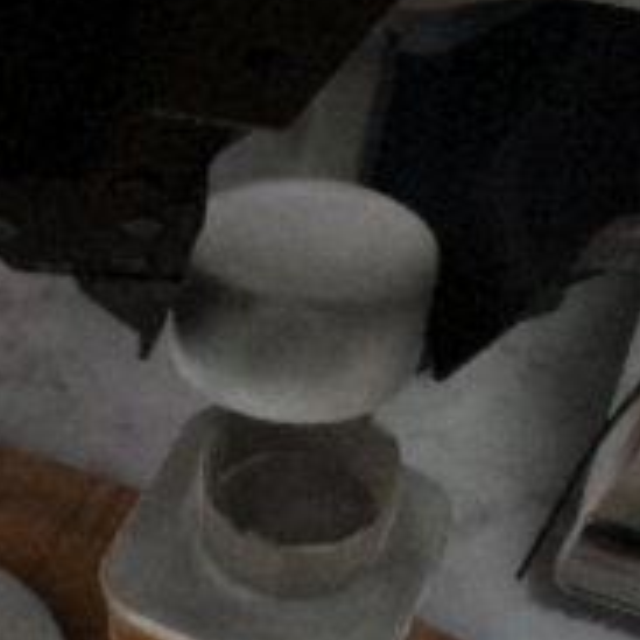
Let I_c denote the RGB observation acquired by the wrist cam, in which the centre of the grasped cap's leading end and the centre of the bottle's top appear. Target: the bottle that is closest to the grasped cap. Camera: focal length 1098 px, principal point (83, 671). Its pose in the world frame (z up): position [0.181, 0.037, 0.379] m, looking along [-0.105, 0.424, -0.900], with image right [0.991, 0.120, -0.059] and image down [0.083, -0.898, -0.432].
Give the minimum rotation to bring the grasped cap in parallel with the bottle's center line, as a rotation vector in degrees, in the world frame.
[14, -1, 0]

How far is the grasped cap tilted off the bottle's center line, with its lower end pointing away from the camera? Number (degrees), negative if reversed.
-14

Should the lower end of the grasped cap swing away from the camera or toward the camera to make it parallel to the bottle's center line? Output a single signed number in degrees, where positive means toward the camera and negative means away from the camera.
-14

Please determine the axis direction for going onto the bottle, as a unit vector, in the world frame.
[0.00, 0.00, -1.00]

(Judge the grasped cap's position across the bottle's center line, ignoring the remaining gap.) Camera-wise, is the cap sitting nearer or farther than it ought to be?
farther

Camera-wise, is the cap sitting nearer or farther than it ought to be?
farther

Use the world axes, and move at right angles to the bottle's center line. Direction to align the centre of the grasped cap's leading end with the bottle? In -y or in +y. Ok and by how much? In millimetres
-y, 10.8 mm

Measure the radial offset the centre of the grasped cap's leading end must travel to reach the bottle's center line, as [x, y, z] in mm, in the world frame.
[4.3, -10.8, 0.0]

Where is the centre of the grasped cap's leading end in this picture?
(291, 351)

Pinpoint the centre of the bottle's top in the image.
(301, 467)

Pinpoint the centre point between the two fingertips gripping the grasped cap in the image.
(291, 312)

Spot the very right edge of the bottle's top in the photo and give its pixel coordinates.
(405, 482)

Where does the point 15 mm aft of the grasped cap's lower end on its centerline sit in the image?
(304, 270)

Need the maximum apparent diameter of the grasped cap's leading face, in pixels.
247 px

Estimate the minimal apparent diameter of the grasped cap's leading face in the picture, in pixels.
143 px

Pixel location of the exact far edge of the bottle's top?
(315, 388)

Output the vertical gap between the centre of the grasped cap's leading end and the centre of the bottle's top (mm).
18.2 mm

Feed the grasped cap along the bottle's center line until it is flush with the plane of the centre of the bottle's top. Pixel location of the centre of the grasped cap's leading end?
(280, 418)
